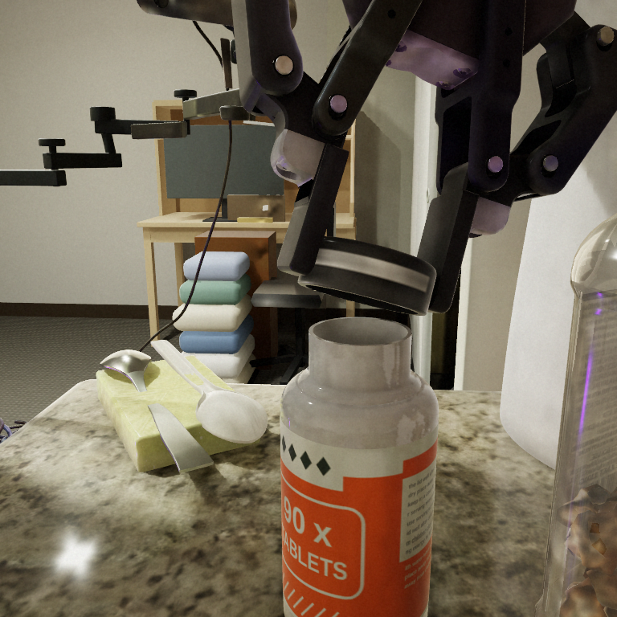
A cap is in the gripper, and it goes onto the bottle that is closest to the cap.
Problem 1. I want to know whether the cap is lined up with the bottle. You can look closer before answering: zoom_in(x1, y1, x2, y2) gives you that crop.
zoom_in(280, 180, 500, 400)
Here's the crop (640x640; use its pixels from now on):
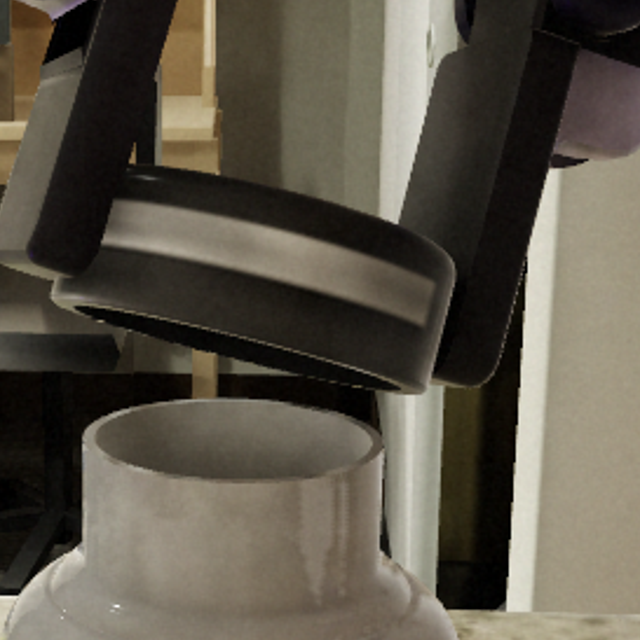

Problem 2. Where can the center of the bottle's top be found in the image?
(232, 437)

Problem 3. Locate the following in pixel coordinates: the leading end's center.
(235, 348)

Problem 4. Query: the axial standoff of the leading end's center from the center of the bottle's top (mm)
9.8 mm

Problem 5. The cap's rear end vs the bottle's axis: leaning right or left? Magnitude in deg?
right, 13 degrees

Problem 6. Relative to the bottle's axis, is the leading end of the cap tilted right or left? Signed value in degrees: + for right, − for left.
-13

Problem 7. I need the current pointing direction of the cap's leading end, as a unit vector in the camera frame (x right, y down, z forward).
[-0.25, 0.97, -0.03]

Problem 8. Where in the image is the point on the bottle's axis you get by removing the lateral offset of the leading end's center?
(233, 347)

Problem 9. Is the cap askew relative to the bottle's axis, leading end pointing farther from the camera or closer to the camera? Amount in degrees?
closer, 17 degrees

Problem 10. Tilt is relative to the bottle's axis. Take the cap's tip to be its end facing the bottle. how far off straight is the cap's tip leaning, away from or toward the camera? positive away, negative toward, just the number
-17°

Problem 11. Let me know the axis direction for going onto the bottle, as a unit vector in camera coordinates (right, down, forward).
[0.00, 0.97, 0.25]

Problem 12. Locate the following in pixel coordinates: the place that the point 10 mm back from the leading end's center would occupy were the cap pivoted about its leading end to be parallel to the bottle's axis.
(237, 254)

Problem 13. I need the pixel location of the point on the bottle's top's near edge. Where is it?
(231, 483)
